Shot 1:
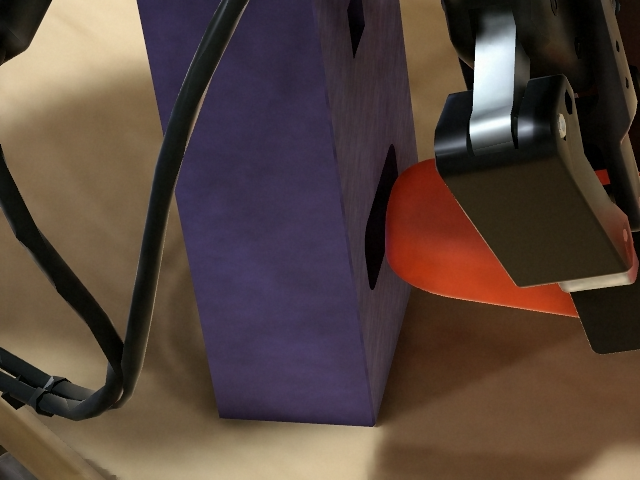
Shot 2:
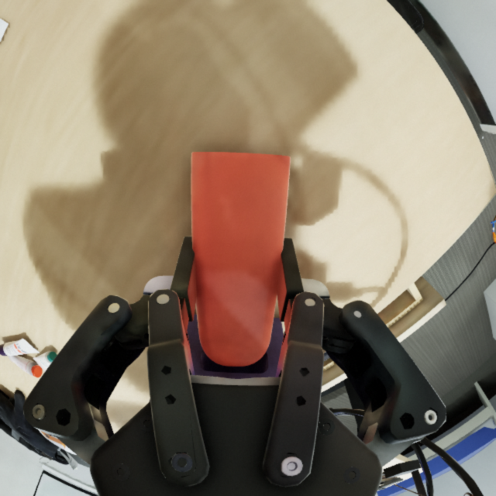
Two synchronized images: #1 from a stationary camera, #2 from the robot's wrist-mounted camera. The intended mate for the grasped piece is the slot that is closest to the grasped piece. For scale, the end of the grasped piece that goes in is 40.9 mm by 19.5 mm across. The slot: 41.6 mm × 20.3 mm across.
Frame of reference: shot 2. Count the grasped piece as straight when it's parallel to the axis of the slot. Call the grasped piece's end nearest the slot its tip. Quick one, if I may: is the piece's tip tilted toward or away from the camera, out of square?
Toward
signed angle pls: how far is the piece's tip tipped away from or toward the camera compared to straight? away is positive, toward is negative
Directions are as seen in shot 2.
-7°
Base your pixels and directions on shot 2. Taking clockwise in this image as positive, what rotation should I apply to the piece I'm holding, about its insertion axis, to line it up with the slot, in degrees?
+2°
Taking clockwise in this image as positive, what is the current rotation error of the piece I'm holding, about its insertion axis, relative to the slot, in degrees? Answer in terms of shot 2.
-2°
